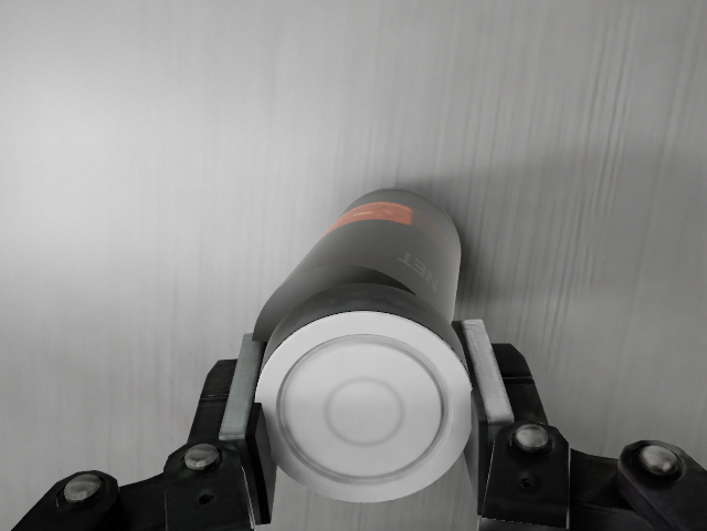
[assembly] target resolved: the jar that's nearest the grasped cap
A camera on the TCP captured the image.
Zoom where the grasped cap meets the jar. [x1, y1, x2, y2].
[160, 111, 580, 531]
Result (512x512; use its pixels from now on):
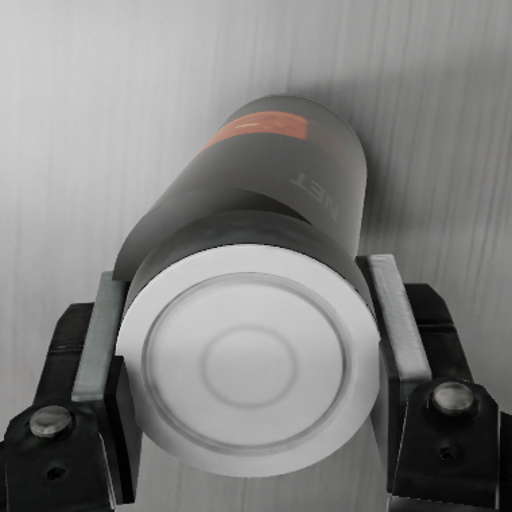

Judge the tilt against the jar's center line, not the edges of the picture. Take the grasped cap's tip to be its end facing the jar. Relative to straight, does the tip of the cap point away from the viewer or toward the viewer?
toward

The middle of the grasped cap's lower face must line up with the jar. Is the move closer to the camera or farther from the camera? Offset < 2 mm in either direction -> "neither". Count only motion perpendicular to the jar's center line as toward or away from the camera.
neither

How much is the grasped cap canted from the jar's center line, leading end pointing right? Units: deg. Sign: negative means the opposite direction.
-9.7

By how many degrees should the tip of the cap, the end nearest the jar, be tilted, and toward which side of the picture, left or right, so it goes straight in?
9.7° to the right

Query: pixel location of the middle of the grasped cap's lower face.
(248, 324)

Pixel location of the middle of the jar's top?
(227, 304)

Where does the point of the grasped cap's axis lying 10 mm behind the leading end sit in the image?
(248, 358)

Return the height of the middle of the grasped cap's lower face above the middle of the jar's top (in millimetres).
4 mm

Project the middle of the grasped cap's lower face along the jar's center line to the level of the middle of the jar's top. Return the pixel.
(252, 315)
